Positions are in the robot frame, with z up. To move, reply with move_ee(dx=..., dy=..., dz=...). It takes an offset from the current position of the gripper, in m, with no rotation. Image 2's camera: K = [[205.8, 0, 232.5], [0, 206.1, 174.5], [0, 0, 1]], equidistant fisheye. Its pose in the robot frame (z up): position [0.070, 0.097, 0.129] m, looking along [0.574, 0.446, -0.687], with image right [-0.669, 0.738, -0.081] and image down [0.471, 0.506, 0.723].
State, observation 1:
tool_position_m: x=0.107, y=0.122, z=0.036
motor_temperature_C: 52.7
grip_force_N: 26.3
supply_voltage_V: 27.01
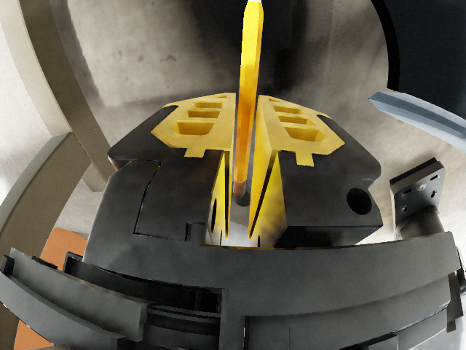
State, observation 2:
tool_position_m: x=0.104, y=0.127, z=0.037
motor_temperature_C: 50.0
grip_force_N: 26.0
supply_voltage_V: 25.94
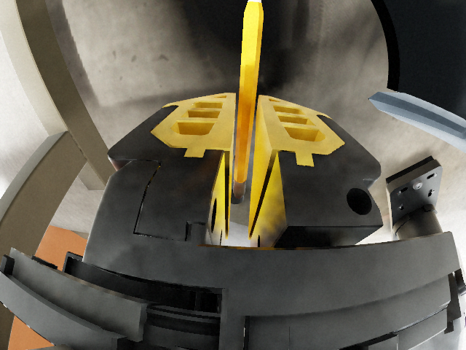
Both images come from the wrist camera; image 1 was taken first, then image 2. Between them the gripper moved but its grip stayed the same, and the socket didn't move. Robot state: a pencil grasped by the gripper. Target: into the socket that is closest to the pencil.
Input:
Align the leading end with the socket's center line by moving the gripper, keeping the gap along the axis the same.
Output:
move_ee(dx=0.002, dy=-0.002, dz=0.001)
